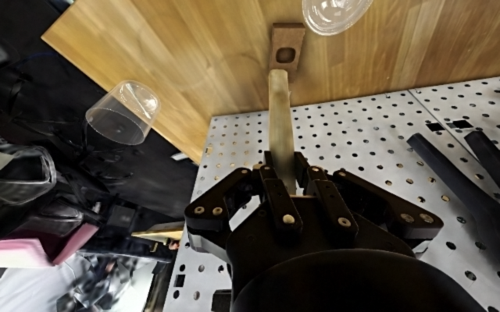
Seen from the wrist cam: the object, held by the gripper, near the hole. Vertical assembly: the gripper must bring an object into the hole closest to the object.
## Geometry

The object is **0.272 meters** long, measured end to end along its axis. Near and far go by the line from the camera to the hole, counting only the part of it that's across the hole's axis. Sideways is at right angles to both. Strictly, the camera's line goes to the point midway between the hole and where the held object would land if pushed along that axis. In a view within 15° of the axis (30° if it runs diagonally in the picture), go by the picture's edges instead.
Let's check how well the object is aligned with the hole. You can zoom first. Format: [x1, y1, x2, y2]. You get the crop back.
[230, 20, 330, 120]
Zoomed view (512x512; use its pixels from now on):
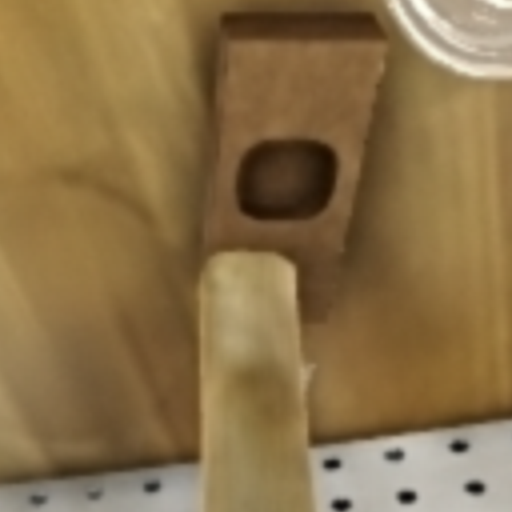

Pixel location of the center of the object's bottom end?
[246, 280]

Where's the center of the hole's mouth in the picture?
[285, 181]

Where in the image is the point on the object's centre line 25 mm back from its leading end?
[248, 338]

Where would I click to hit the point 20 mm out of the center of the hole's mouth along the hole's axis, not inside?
[293, 209]

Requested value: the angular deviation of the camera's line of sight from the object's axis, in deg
36

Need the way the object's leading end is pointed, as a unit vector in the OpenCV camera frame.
[0.05, -0.89, 0.46]

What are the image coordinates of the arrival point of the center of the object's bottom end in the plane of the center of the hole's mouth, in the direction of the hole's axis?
[238, 231]

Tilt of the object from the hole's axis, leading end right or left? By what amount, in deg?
5 deg right

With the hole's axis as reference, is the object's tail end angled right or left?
left

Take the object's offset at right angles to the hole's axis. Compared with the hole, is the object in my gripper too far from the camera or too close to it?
It's too far from the camera.

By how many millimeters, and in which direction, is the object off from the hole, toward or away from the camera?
8.8 mm away from the camera

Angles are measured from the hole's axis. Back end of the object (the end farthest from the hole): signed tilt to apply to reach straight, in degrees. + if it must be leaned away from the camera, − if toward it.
-9°

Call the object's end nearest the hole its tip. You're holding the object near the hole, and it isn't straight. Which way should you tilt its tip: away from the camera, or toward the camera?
away

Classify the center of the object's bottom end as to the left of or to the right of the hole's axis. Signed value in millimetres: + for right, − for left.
-17.0
